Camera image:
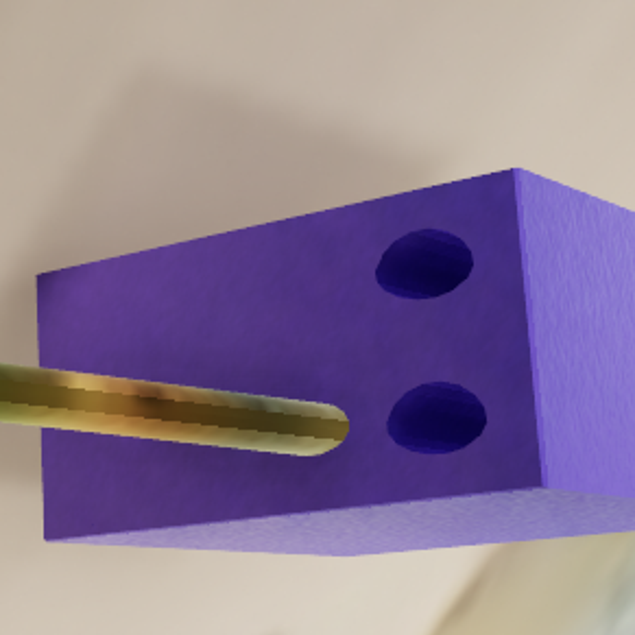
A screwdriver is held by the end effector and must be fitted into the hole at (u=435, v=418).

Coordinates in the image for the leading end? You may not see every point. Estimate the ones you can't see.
(317, 430)

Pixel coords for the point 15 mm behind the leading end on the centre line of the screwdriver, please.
(140, 407)

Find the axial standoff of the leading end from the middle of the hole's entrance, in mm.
21

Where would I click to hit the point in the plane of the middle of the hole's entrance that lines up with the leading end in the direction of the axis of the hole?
(476, 452)

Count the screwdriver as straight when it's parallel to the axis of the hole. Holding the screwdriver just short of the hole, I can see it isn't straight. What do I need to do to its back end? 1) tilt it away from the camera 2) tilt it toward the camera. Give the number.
2

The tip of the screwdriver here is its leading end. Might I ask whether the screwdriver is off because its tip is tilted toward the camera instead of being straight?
Yes

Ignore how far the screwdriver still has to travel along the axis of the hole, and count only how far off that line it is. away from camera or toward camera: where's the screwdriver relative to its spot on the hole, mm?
toward camera, 4 mm

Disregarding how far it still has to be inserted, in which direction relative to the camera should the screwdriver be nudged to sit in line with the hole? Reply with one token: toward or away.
away
